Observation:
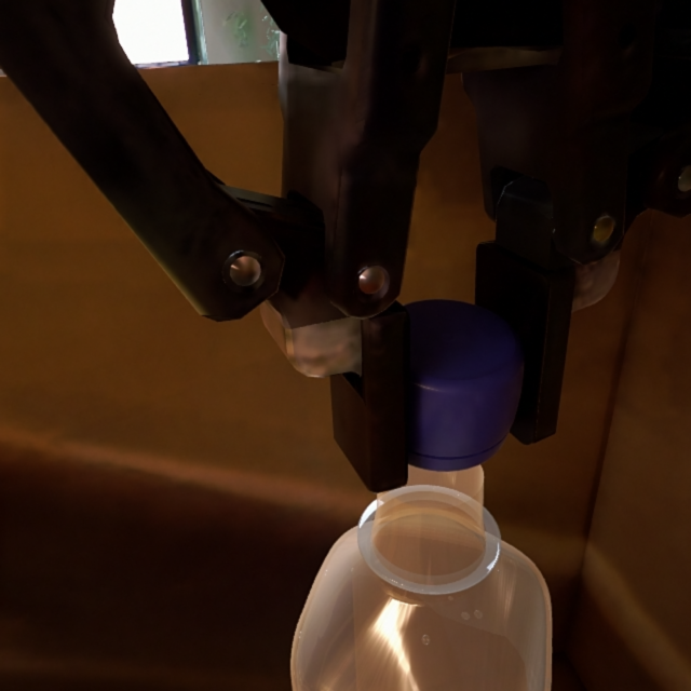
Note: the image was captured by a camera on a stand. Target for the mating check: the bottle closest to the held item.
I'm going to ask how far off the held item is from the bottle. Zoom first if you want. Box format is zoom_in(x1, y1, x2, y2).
zoom_in(310, 290, 580, 560)
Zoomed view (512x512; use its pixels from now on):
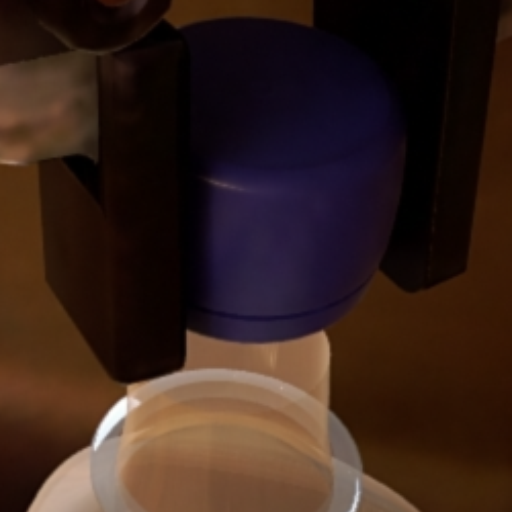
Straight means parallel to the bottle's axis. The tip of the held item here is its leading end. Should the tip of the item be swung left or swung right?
It should be swung right.
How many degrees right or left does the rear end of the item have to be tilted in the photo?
4° left.
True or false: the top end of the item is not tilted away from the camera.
True
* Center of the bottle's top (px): (228, 343)
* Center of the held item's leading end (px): (239, 246)
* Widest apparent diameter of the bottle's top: 202 px
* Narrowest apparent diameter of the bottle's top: 130 px
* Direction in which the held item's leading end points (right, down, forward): [-0.01, 0.79, 0.61]
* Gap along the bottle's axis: 13.9 mm
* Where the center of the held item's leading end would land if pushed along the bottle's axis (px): (235, 345)
